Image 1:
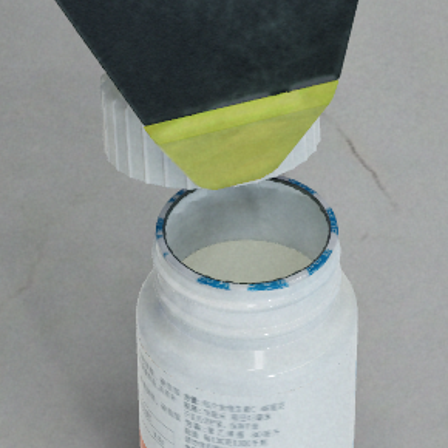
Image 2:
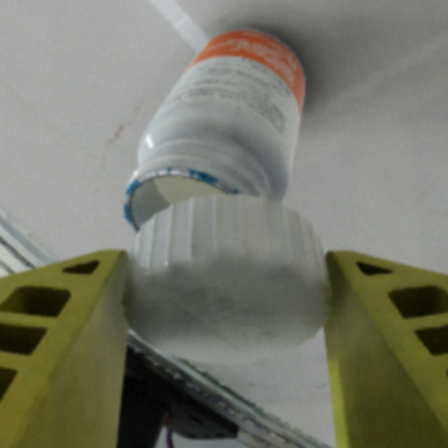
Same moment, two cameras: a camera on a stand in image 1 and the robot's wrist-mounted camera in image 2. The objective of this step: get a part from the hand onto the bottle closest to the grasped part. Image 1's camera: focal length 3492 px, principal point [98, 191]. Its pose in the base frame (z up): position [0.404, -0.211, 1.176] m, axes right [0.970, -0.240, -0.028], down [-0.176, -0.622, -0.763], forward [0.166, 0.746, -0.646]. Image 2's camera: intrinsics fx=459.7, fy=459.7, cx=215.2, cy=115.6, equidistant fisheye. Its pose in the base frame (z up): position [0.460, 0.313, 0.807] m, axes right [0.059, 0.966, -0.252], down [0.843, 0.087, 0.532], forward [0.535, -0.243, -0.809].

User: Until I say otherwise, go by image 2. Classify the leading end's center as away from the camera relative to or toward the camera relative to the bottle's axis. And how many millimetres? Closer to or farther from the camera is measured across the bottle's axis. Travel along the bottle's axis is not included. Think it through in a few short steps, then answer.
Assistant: Image 2: leading end at [226, 262], bottle at [189, 225]
Image 1: leading end at [212, 143], bottle at [246, 227]
Let g be the gap along the axis, d the offset away from image 2's camera, and s the offset to the right in image 2
s ≈ 11.0 mm
In image 2 it looks 4.4 mm out along the axis: 0.76 g + 0.64 d - 0.04 s = 4.4
In image 1 it looks -6.6 mm across the axis (right is positive): 1.0 d + 0.03 s = -6.6
Solving: g = 12.2 mm, d = -6.9 mm
Final answer: 6.9 mm toward
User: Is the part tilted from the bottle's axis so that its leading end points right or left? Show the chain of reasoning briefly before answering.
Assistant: Leading end at [226, 262]
10 mm back along its center line: [227, 299]
If it were straight, that would be at [214, 298]
The difference has a component of 12.1 px right
At about 4.9 px/mm, that's 12.1 / 4.9 = 2.5 mm
Its back end leans asin(2.5 / 10) = 14° that way, so its leading end points left
Final answer: Left
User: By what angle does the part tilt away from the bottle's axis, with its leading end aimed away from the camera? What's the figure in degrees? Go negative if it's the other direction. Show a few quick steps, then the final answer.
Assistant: Leading end at [226, 262]
10 mm back along its center line: [227, 299]
If it were straight, that would be at [214, 298]
The difference has a component of 1.6 px toward the camera
At about 2.64 px/mm, that's 1.6 / 2.64 = 0.6 mm
Its back end leans asin(0.6 / 10) = 3° that way, so its leading end points away from the camera
Final answer: 3
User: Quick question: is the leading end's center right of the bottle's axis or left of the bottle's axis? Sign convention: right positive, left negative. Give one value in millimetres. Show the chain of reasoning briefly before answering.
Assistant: Leading end at [226, 262], bottle at [189, 225]
Gap along the axis ≈ 12.2 mm
Pushed straight on, it lands at [238, 223]
Its miss has a component of 45.4 px right
Scale that way ≈ 4.14 px/mm
Offset = 45.4 / 4.14 = 11.0 mm
Final answer: 11.0
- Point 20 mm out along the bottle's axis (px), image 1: [246, 148]
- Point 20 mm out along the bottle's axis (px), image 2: [162, 288]
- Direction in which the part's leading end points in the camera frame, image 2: [0.00, -0.55, 0.84]
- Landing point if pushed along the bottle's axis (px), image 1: [212, 190]
